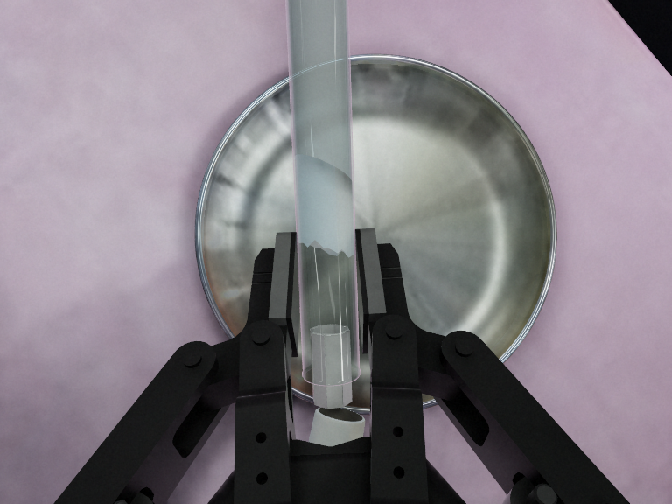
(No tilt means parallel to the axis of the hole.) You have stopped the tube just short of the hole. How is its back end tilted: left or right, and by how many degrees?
Left, 12°

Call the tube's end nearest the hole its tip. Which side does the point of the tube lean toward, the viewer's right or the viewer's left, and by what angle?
The viewer's right, 12°

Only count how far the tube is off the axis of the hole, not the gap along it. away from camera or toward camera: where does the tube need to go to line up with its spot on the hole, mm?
toward camera, 2.1 mm

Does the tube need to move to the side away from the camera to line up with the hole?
No

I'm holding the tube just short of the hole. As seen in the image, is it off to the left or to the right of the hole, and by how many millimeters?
To the left, 3.7 mm

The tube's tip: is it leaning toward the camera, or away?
away

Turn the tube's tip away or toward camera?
toward
